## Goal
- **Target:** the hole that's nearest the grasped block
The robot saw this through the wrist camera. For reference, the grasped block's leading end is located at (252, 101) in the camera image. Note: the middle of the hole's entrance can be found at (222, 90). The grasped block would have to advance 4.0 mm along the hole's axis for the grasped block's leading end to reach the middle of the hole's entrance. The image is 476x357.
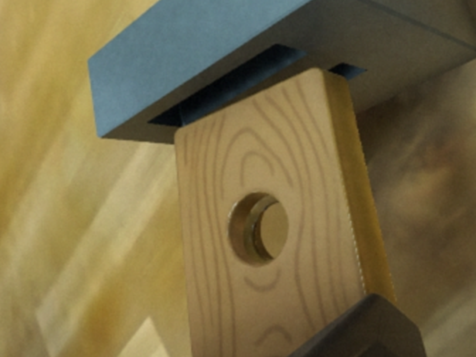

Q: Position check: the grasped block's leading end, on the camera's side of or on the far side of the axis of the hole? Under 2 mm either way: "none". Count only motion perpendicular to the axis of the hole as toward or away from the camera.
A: none
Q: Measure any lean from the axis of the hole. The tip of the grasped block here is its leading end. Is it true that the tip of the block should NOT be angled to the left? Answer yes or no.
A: no
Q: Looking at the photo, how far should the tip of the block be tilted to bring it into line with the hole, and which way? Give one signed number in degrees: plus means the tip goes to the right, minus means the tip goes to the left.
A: -4°
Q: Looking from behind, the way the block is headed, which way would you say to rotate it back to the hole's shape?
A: Counterclockwise.
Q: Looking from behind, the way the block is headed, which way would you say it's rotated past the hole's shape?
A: Clockwise.
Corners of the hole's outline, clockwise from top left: (145, 123), (274, 42), (311, 53), (183, 127)
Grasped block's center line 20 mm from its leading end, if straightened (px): (273, 191)
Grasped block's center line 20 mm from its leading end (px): (266, 192)
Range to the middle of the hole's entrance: 12.7 cm
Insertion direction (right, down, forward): [-0.20, -0.92, 0.33]
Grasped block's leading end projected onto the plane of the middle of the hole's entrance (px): (248, 84)
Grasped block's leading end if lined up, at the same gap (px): (226, 107)
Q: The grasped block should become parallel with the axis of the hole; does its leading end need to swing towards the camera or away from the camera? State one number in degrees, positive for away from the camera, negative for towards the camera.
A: -3
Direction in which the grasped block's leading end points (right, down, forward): [-0.13, -0.92, 0.36]
